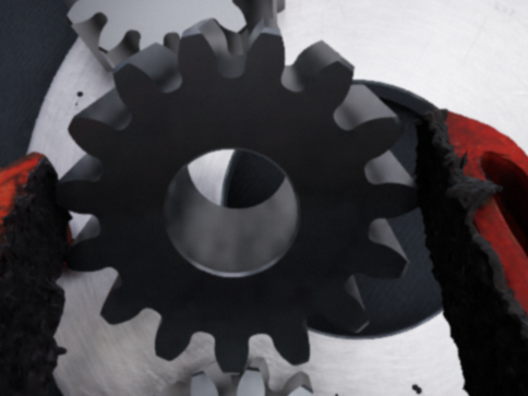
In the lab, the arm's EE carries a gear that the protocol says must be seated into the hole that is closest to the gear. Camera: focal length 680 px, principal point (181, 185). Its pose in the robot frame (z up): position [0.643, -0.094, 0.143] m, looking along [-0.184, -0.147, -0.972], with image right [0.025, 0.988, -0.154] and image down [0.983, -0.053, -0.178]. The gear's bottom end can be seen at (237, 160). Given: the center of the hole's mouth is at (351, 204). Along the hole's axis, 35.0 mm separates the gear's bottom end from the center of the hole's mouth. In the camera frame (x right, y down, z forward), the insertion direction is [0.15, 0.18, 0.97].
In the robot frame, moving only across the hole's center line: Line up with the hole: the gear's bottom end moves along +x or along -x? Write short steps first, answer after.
Move right ≈ 19.7 mm, along [0.03, 1.00, 0.00]
Move down in the image ≈ 2.0 mm, along [1.00, -0.03, 0.00]
x: 19.7 × 0.03 + 2.0 × 1.0 = 2.6 mm
Answer: +x

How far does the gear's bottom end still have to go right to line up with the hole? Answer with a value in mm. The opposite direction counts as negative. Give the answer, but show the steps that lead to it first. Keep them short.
Lower end at (237, 160), hole at (351, 204)
Gap along the axis ≈ 35.0 mm
Pushed straight in, it lands at (250, 197)
Its miss has a component of 100.7 px left
Scale that way ≈ 5.12 px/mm
Offset = 100.7 / 5.12 = 19.7 mm
Answer: 19.7

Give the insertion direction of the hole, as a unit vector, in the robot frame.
[0.00, 0.00, -1.00]

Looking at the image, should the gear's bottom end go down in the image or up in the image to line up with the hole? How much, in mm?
Down, 2.0 mm

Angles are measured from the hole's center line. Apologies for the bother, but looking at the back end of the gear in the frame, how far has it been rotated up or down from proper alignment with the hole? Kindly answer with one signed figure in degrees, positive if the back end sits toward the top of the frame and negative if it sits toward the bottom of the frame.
-27°

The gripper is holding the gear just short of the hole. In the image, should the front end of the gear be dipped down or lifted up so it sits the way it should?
down

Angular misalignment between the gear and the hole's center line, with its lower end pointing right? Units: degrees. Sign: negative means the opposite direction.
-2

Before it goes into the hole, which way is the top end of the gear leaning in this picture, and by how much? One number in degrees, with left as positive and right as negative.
-2°

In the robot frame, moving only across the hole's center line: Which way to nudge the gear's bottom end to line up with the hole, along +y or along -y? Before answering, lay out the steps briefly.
Move right ≈ 19.7 mm, along [0.03, 1.00, 0.00]
Move down in the image ≈ 2.0 mm, along [1.00, -0.03, 0.00]
y: 19.7 × 1.0 + 2.0 × -0.03 = 19.6 mm
Answer: +y

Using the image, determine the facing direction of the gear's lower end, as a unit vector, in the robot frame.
[-0.45, -0.02, -0.89]
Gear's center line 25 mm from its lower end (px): (231, 213)
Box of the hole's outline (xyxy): [224, 83, 486, 335]
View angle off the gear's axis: 14°
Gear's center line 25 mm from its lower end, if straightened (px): (221, 113)
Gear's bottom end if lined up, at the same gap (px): (372, 168)
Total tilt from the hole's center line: 27°
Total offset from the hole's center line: 19.8 mm
